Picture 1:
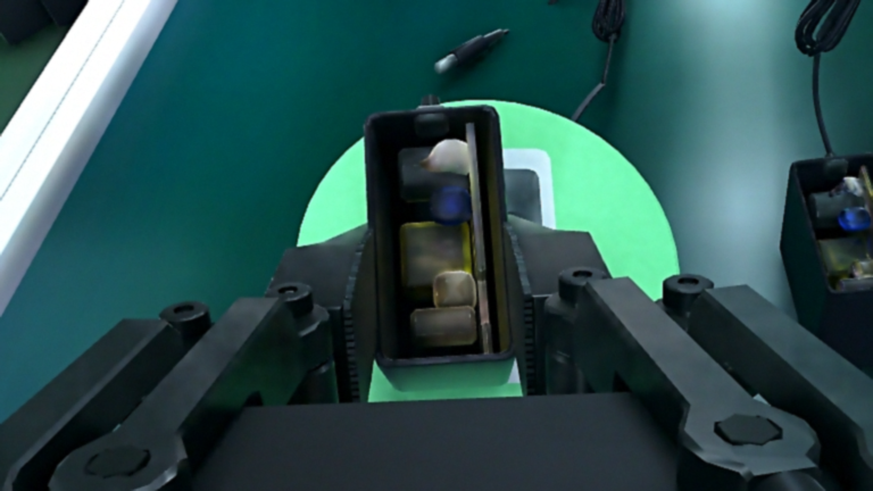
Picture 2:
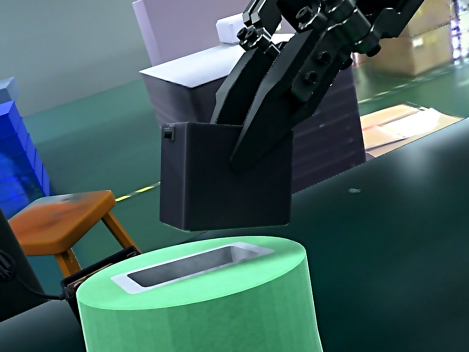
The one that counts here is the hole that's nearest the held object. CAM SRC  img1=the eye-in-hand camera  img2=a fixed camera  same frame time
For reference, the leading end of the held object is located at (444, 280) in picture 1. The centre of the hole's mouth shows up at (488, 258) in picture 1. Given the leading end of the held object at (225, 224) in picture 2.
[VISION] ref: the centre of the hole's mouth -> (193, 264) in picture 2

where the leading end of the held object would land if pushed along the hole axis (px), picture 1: (442, 305)
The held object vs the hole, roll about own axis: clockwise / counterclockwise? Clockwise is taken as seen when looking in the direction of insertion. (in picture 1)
counterclockwise
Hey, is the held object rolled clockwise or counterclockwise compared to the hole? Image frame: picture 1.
counterclockwise
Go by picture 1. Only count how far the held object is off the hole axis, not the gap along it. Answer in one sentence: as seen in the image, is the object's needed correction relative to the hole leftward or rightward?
Its needed correction is rightward.
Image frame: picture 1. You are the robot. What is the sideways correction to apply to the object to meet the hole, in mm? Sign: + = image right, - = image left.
+9.5 mm
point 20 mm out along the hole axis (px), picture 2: (185, 218)
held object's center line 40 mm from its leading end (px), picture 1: (438, 230)
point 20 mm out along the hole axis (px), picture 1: (495, 221)
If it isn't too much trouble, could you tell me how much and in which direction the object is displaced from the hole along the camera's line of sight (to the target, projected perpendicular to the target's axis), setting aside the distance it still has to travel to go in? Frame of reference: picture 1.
14.3 mm toward the camera
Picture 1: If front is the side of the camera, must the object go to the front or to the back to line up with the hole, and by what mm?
To the back, 14.3 mm.
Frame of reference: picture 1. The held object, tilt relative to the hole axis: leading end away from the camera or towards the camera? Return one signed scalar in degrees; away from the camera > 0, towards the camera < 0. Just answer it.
+11
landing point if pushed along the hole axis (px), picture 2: (231, 260)
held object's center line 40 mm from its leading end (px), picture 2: (228, 126)
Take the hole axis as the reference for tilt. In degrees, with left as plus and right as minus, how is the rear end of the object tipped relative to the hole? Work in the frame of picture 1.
+2°
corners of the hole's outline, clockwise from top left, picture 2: (125, 274), (230, 245), (261, 253), (144, 288)
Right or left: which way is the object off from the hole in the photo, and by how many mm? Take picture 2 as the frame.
Right, 16.1 mm
